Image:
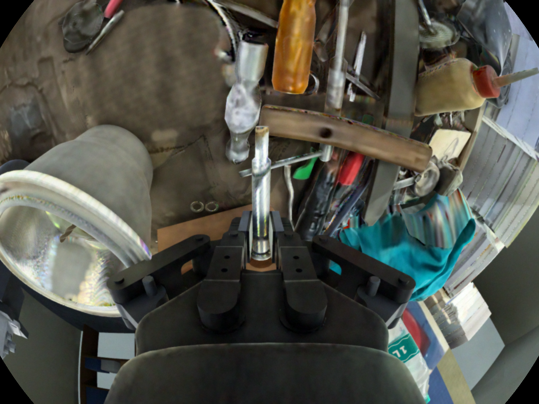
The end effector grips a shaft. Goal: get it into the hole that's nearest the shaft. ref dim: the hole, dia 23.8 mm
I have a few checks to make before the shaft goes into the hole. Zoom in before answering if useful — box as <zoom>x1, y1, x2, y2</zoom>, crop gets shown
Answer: <zoom>200, 170, 320, 290</zoom>
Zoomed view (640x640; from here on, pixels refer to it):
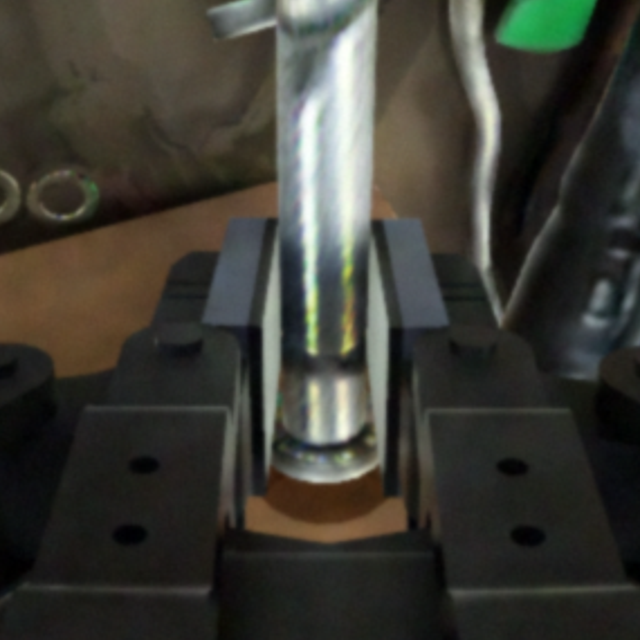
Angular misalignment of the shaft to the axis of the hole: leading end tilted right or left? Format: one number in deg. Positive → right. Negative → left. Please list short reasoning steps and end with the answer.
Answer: Leading end at [323, 442]
50 mm back along its center line: [325, 140]
If it were straight, that would be at [314, 190]
The difference has a component of 12.2 px right
At about 8.19 px/mm, that's 12.2 / 8.19 = 1.5 mm
Its tail end leans asin(1.5 / 50) = 2° that way, so its leading end points left
Final answer: -2
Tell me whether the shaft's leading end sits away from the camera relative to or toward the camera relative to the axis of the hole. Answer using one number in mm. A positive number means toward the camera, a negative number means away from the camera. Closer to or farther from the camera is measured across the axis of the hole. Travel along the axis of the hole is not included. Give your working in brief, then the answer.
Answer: Leading end at [323, 442], hole at [324, 458]
Gap along the axis ≈ 3.7 mm
Pushed straight in, it lands at [323, 457]
Its miss has a component of 1.4 px away from the camera
Scale that way ≈ 5.32 px/mm
Offset = 1.4 / 5.32 = 0.3 mm
Final answer: -0.3
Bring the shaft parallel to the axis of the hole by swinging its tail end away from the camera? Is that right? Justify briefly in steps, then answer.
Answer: Leading end at [323, 442]
50 mm back along its center line: [325, 140]
If it were straight, that would be at [314, 190]
The difference has a component of 57.5 px away from the camera
At about 5.25 px/mm, that's 57.5 / 5.25 = 11.0 mm
Its tail end leans asin(11.0 / 50) = 13° that way, so its leading end points toward the camera
Final answer: No
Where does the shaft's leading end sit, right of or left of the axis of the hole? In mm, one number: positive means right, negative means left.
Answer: -0.1
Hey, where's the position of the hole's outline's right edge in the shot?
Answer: [404, 455]
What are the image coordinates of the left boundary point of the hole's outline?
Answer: [245, 460]
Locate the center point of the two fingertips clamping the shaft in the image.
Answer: [324, 304]
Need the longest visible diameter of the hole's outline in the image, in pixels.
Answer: 155 px
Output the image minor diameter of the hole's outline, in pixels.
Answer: 127 px
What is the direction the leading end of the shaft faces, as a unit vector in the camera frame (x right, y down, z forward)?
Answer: [-0.03, 0.89, 0.46]
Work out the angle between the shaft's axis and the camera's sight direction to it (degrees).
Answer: 49°
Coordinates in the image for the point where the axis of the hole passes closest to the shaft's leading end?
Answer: [324, 444]
